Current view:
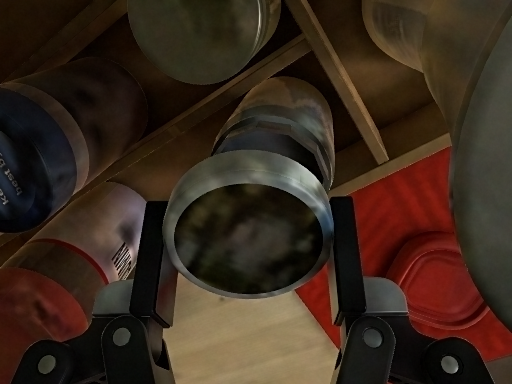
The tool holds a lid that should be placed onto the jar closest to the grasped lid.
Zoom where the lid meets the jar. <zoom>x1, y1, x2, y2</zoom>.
<zoom>110, 40, 410, 340</zoom>
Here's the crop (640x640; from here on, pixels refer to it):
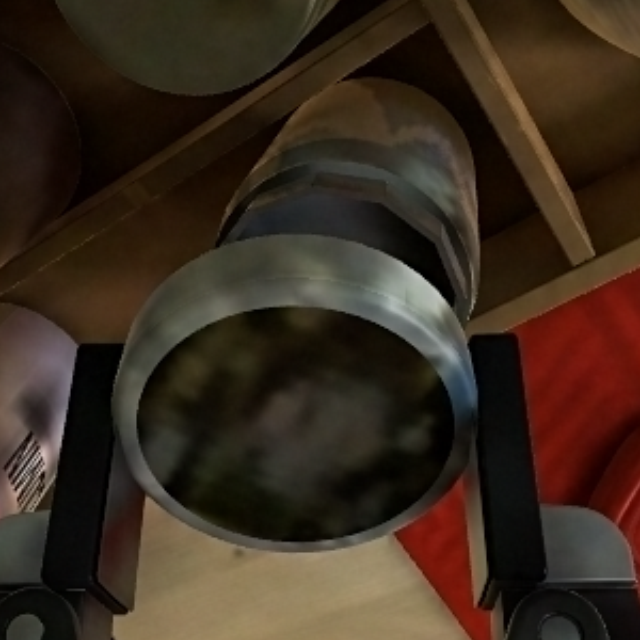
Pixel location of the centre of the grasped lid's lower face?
(297, 383)
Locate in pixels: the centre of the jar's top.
(333, 310)
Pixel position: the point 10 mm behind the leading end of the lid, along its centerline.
(297, 427)
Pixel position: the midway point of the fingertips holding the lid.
(300, 347)
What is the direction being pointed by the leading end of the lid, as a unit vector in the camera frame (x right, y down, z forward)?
[0.00, -0.60, 0.80]
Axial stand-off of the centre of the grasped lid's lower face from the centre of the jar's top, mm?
29.2 mm
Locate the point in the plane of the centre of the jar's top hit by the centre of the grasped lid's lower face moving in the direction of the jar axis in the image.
(322, 301)
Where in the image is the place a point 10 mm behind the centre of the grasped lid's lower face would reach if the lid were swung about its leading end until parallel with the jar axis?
(287, 418)
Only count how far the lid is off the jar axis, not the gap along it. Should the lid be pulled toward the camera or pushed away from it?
pushed
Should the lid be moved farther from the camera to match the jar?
Yes
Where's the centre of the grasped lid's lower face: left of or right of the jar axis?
left
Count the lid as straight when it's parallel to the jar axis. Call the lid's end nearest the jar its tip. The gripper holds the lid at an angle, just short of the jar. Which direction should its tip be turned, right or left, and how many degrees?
Right, 10 degrees
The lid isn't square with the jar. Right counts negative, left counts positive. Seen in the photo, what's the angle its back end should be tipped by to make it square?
10°
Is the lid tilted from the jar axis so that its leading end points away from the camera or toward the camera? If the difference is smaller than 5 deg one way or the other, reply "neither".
toward
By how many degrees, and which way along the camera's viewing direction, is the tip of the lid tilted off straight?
7° toward the camera
